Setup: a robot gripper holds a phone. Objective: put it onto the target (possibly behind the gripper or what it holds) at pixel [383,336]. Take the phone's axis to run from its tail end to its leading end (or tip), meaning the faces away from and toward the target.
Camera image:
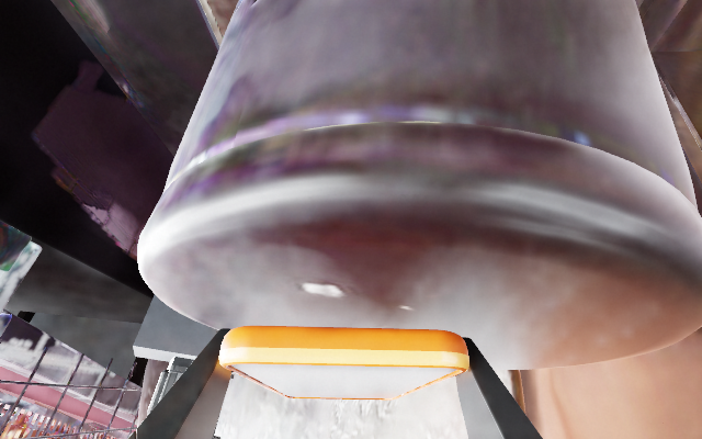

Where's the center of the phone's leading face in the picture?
x=342, y=364
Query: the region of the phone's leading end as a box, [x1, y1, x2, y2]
[221, 320, 469, 382]
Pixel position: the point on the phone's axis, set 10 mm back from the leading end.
x=342, y=385
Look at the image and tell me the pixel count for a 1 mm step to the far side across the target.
0.3
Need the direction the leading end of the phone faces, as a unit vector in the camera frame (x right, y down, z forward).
[0.01, -0.85, 0.53]
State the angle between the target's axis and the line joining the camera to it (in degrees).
79 degrees
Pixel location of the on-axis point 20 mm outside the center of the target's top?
x=381, y=371
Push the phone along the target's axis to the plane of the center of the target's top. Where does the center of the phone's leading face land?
x=347, y=321
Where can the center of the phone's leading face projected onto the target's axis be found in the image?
x=381, y=374
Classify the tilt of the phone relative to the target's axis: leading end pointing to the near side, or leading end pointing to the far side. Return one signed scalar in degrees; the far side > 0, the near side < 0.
1
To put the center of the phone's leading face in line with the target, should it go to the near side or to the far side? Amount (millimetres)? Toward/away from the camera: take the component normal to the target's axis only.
Hard to tell from this view: probably between 19.0 mm to the far side and 33.0 mm to the far side. I'd look again from closer, or from another side.
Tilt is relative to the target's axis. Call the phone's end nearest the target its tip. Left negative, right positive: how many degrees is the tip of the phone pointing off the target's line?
-5°
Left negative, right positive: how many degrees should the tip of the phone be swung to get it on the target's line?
5°
